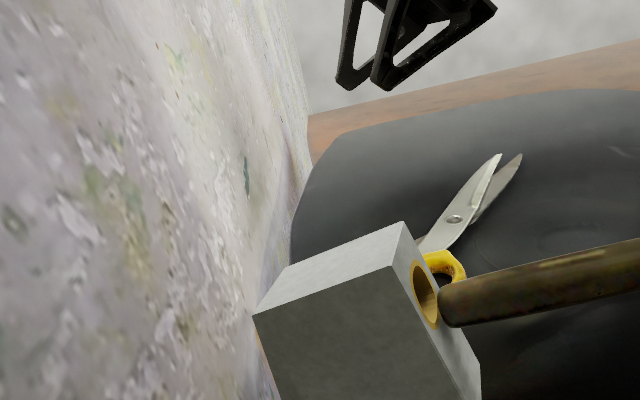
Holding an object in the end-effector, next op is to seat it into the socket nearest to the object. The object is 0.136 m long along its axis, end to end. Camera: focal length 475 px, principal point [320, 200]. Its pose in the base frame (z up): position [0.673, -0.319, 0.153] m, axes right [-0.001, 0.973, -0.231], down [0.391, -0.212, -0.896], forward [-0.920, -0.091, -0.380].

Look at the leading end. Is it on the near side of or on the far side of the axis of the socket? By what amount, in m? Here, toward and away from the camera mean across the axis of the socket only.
0.0030 m to the far side
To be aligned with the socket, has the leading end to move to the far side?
no
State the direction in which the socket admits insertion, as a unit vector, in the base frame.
[-0.22, -0.93, -0.30]
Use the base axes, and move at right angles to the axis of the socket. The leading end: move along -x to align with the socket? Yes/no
yes
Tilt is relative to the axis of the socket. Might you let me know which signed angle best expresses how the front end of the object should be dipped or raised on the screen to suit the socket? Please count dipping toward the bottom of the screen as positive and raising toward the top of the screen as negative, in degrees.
+4°
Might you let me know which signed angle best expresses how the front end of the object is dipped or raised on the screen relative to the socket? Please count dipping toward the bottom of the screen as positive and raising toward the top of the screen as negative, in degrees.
-4°
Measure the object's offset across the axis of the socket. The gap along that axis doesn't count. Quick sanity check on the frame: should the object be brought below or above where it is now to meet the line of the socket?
Above
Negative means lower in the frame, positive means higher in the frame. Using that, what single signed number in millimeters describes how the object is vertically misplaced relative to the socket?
-5.1 mm
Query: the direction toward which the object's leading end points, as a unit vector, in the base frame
[-0.24, -0.94, -0.23]
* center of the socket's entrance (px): [425, 293]
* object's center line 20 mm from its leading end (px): [516, 291]
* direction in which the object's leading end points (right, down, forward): [-0.87, 0.31, 0.40]
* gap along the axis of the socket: 0.0018 m
